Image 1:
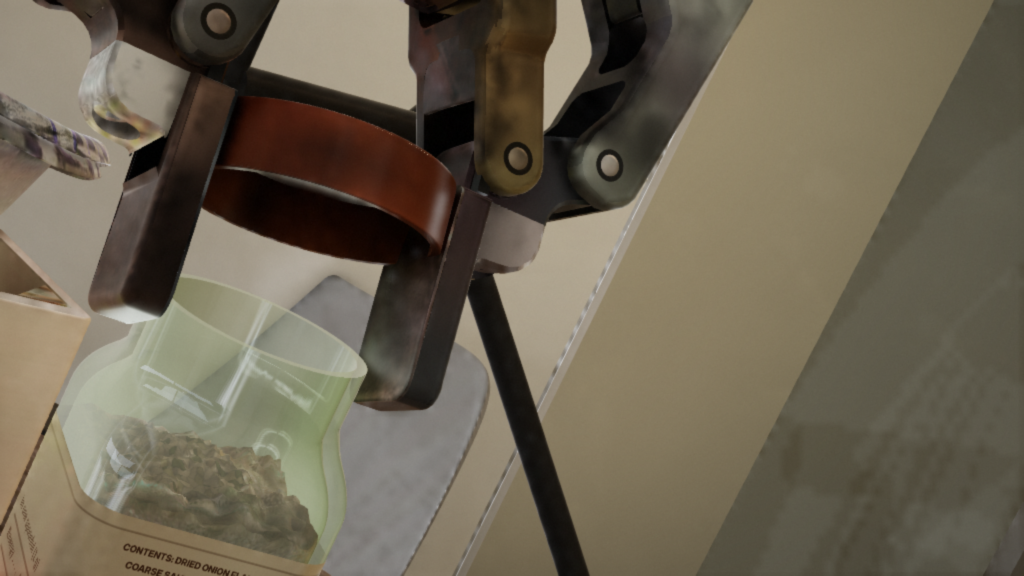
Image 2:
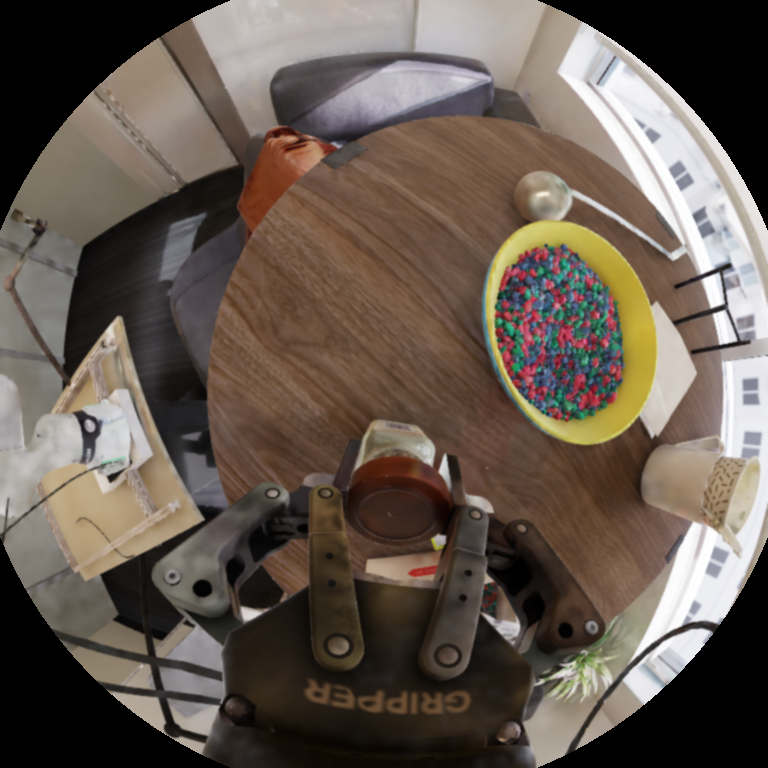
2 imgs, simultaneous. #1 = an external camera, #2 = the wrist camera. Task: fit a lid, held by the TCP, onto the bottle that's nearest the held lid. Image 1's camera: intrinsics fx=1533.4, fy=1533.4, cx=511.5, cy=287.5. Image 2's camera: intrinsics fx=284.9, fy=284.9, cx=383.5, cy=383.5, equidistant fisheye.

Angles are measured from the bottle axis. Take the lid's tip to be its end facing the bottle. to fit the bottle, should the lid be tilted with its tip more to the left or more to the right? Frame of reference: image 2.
left

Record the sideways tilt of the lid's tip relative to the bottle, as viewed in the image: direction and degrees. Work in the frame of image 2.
Right, 7°

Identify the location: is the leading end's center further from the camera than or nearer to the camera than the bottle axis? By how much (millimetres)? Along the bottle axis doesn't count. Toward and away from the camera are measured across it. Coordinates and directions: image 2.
Further, 0.5 mm

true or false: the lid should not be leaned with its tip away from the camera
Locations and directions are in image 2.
false

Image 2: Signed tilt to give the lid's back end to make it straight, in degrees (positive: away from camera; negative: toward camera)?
-23°
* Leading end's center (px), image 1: (307, 218)
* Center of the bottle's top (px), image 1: (262, 323)
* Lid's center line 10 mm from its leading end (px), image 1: (323, 163)
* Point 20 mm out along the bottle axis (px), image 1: (311, 215)
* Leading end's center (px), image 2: (397, 496)
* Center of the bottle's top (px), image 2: (395, 482)
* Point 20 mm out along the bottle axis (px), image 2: (397, 495)
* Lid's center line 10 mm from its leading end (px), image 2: (396, 512)
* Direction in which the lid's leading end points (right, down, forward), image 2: [0.08, -0.37, 0.93]
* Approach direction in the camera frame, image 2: [0.01, 0.04, 1.00]
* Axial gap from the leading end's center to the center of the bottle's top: 19.2 mm
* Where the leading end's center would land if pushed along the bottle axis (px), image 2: (396, 483)
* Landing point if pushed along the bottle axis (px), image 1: (259, 322)

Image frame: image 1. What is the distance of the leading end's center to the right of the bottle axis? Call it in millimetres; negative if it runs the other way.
-0.4
